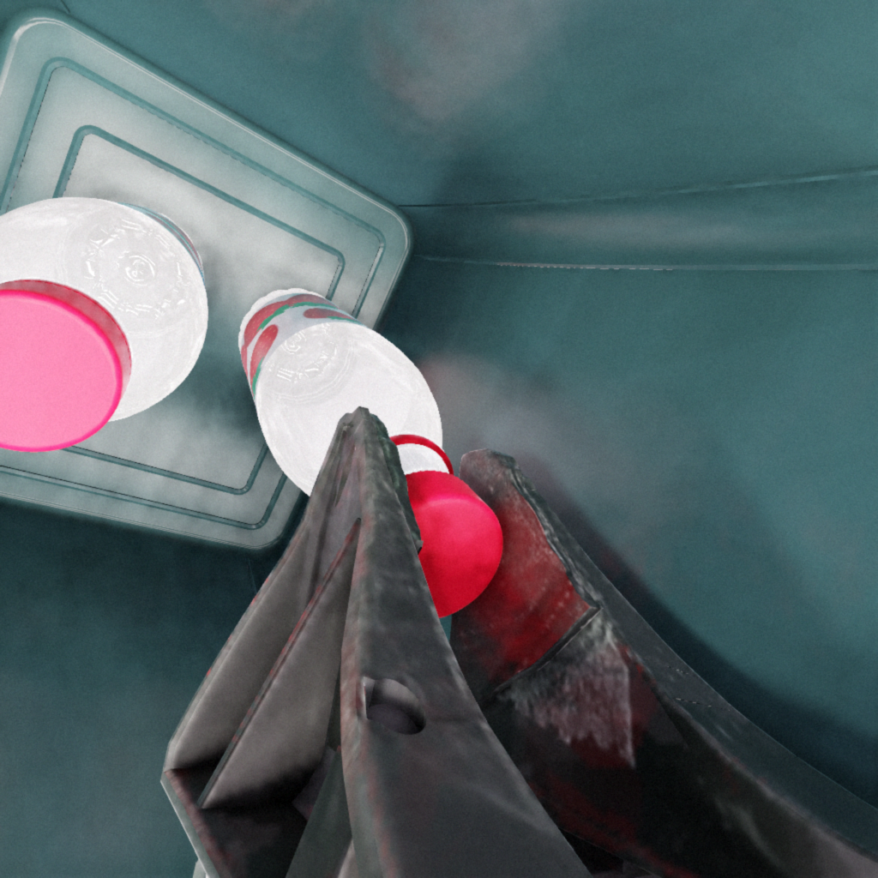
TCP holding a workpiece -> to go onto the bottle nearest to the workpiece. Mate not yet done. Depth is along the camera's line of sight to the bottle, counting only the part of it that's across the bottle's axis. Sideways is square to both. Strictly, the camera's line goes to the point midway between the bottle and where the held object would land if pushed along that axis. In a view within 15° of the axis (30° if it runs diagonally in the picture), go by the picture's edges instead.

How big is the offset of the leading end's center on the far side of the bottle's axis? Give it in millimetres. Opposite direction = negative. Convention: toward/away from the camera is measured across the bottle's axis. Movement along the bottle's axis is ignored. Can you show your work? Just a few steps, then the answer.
Leading end at (419, 532), bottle at (418, 510)
Gap along the axis ≈ 15.3 mm
Pushed straight on, it lands at (399, 503)
Its miss has a component of 17.1 px towards the camera
Scale that way ≈ 3.19 px/mm
Offset = 17.1 / 3.19 = 5.4 mm
So: -5.4
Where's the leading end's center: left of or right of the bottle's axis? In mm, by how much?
left, 3.0 mm
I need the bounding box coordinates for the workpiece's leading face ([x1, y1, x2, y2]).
[353, 469, 479, 590]
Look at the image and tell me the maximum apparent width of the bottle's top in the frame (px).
94 px
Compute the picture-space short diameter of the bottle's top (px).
77 px
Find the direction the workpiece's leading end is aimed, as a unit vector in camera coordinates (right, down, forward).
[-0.38, -0.33, 0.86]
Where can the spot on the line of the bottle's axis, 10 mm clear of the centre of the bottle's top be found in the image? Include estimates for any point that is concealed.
(432, 528)
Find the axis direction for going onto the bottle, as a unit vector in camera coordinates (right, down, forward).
[-0.37, -0.35, 0.86]
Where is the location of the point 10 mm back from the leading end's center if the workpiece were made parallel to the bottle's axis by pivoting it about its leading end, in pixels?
(435, 554)
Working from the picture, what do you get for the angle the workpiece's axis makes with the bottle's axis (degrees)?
1°
